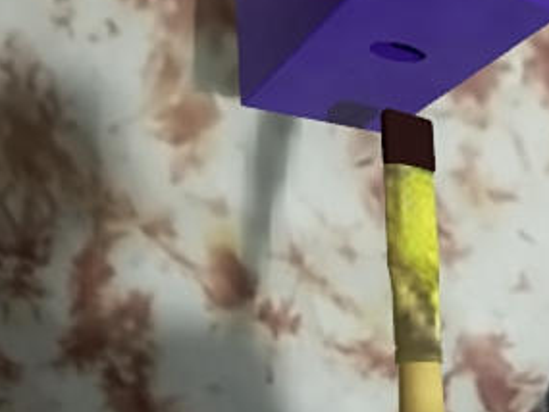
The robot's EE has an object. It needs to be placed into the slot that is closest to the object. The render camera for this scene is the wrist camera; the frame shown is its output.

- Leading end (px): (406, 115)
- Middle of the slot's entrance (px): (397, 52)
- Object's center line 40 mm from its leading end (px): (418, 357)
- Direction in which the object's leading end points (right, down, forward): [-0.04, -0.95, 0.31]
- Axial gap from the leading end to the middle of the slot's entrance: 11.0 mm
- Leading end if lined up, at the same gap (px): (404, 111)
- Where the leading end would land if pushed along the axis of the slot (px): (399, 57)
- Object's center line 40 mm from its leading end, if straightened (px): (436, 356)

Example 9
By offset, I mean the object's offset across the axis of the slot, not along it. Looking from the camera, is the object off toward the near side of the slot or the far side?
Far side

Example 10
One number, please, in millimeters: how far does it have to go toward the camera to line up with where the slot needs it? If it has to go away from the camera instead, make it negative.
+1.6 mm

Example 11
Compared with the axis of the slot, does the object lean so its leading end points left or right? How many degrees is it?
Right, 4°

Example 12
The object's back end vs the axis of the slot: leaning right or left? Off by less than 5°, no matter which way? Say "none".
none
